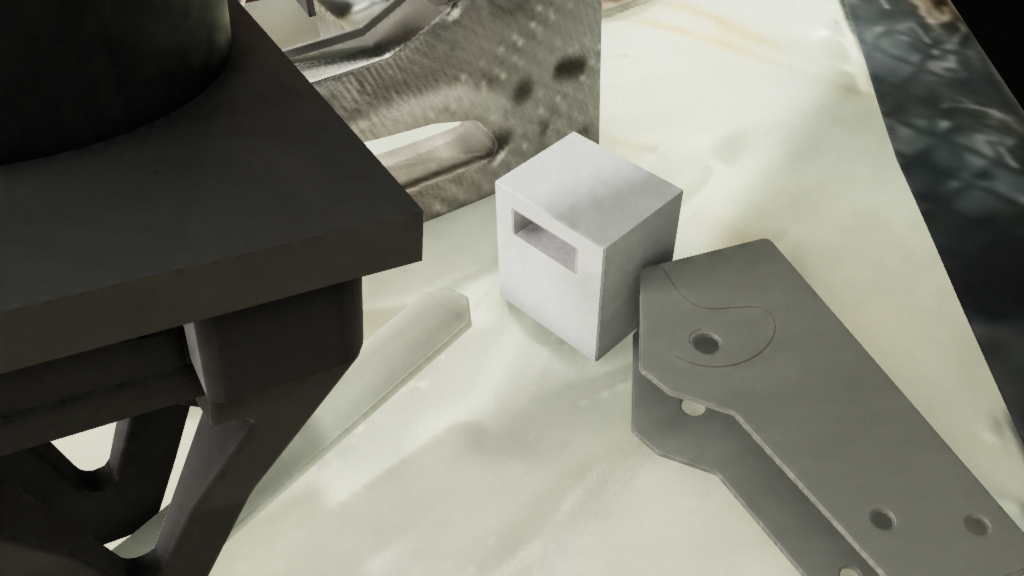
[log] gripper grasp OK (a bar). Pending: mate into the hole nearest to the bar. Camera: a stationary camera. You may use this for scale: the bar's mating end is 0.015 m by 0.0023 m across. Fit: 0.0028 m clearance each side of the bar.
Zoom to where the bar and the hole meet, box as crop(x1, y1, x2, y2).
crop(140, 60, 630, 550)
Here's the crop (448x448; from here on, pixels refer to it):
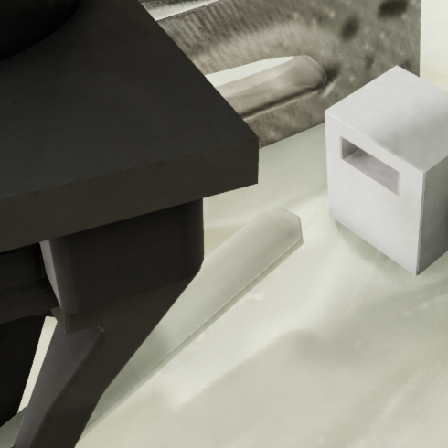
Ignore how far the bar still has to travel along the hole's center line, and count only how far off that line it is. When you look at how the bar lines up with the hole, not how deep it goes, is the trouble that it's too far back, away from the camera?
No
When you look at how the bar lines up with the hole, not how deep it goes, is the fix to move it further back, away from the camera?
Yes
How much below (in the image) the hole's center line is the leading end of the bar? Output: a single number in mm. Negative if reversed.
-0.5
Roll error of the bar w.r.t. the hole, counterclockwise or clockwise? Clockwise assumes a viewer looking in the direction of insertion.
Counterclockwise
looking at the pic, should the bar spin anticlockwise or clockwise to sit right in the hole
clockwise
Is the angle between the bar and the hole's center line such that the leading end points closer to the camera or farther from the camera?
Closer
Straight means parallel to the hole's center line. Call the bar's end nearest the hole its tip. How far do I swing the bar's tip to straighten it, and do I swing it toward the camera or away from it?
7°, away from the camera
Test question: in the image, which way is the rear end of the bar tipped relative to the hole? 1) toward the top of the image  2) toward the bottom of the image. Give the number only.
2
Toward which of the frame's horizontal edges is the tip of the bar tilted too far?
Toward the top edge
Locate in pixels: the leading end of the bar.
(295, 215)
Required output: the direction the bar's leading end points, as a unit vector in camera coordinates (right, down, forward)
[0.70, -0.61, 0.38]
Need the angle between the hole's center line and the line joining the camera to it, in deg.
57°
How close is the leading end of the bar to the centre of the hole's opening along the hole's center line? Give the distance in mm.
28.1 mm
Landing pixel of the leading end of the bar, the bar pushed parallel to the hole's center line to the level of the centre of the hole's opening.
(373, 160)
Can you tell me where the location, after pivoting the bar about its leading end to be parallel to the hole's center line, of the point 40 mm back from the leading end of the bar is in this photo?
(161, 308)
